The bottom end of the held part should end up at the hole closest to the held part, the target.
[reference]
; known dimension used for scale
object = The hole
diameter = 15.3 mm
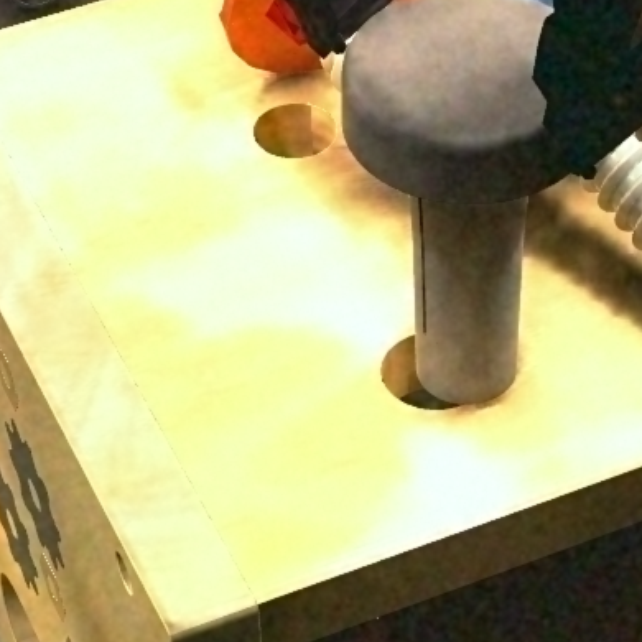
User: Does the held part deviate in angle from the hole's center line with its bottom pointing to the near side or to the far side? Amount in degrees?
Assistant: Near side, 0.8 degrees
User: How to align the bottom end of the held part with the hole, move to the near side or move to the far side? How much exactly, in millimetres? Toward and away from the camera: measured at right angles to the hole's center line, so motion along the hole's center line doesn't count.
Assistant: Far side, 0.8 mm
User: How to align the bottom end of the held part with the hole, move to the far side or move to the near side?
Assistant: Far side
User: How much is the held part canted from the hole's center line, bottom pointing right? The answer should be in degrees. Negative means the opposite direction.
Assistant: -0.5
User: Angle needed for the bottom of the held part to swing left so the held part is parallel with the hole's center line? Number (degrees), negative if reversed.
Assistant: -0.5
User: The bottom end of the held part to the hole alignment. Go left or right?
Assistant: Left
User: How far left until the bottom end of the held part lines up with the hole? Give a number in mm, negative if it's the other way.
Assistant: 4.2
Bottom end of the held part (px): (466, 370)
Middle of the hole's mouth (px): (436, 369)
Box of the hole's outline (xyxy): [381, 330, 491, 409]
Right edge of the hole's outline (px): (491, 369)
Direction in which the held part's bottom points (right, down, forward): [-0.01, 0.70, 0.72]
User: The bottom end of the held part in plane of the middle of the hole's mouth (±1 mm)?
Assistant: Yes
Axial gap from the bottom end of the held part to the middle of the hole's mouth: 0.7 mm
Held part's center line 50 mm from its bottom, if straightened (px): (466, 95)
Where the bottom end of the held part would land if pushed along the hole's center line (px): (466, 373)
